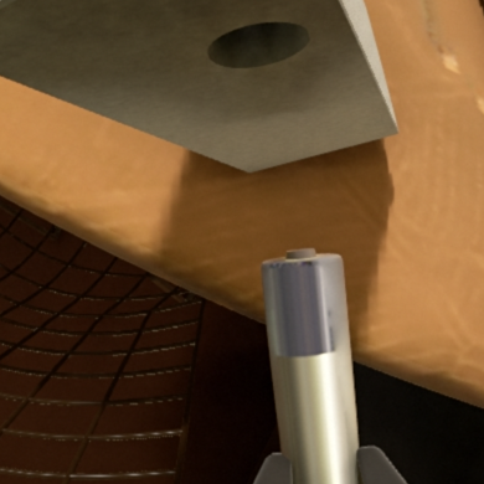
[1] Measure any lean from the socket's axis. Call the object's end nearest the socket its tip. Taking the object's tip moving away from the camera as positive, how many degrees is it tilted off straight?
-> -6°
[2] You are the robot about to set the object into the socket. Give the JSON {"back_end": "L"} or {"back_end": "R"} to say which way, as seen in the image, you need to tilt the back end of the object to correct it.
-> {"back_end": "R"}
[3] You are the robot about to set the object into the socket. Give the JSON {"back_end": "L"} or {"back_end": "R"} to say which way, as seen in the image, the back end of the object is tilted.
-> {"back_end": "L"}
